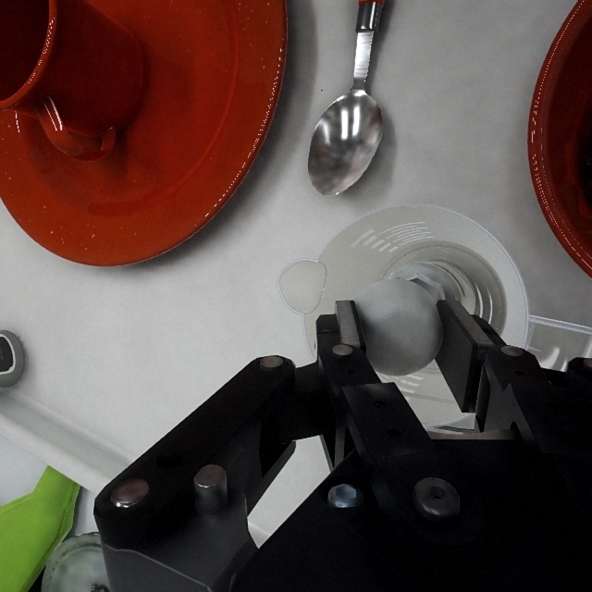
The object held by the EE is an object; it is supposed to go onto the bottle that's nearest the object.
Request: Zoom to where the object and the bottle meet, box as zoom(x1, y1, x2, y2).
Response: zoom(320, 220, 470, 370)
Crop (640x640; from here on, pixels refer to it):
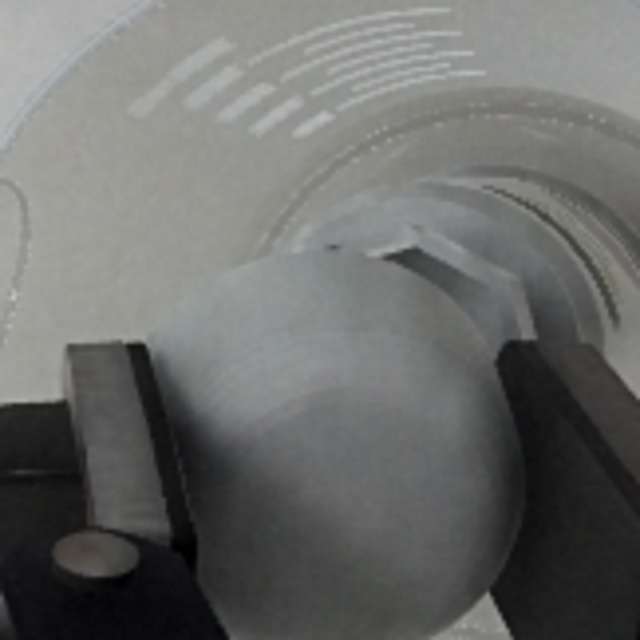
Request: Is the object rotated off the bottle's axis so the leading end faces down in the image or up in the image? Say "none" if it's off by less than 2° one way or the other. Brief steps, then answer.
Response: Leading end at (307, 433)
10 mm back along its center line: (330, 486)
If it were straight, that would be at (280, 442)
The difference has a component of 44.0 px down in the image
At about 12.77 px/mm, that's 44.0 / 12.77 = 3.4 mm
Its tail end leans asin(3.4 / 10) = 20° that way, so its leading end points up in the image
Answer: Up
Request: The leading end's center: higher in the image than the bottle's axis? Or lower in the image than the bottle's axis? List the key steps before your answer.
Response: Leading end at (307, 433), bottle at (388, 365)
Gap along the axis ≈ 25.5 mm
Pushed straight on, it lands at (366, 416)
Its miss has a component of 51.5 px down in the image
Scale that way ≈ 10.65 px/mm
Offset = 51.5 / 10.65 = 4.8 mm
Answer: Lower
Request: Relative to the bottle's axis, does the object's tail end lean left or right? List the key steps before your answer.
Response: Leading end at (307, 433)
10 mm back along its center line: (330, 486)
If it were straight, that would be at (280, 442)
The difference has a component of 46.7 px right
At about 12.74 px/mm, that's 46.7 / 12.74 = 3.7 mm
Its tail end leans asin(3.7 / 10) = 22° that way, so its leading end points left
Answer: Right
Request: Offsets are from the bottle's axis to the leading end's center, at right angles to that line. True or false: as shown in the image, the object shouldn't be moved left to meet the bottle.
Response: True
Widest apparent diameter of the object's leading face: 394 px
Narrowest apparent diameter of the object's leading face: 350 px
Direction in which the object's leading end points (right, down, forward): [0.01, -0.36, 0.93]
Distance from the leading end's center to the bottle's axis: 5.3 mm
